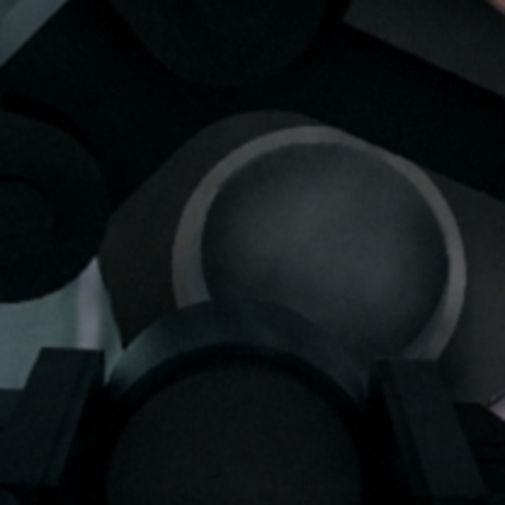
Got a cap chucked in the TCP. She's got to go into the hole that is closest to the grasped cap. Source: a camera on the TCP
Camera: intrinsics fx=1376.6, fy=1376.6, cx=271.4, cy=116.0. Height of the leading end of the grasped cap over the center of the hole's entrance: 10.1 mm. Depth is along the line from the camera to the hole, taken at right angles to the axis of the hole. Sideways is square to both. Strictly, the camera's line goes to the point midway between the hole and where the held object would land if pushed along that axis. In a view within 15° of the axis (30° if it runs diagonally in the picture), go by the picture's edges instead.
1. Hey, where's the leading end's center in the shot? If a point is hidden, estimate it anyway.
[234, 425]
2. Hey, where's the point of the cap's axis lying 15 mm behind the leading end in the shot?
[234, 483]
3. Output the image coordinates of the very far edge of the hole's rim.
[268, 389]
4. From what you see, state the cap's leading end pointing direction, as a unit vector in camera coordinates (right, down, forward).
[-0.03, -0.18, 0.98]
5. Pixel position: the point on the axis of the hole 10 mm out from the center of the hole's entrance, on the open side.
[309, 292]
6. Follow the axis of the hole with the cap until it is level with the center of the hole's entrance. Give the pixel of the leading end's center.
[246, 397]
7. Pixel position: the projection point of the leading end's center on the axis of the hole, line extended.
[309, 292]
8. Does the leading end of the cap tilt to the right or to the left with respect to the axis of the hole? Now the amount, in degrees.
left, 9.3°
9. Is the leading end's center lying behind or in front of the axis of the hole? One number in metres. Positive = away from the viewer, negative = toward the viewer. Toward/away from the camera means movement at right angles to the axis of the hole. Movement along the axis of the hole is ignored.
+0.0177
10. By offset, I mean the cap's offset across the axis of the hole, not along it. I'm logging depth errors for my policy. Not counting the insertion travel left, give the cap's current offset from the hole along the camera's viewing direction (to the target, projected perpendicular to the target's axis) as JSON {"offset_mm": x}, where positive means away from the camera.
{"offset_mm": 17.7}
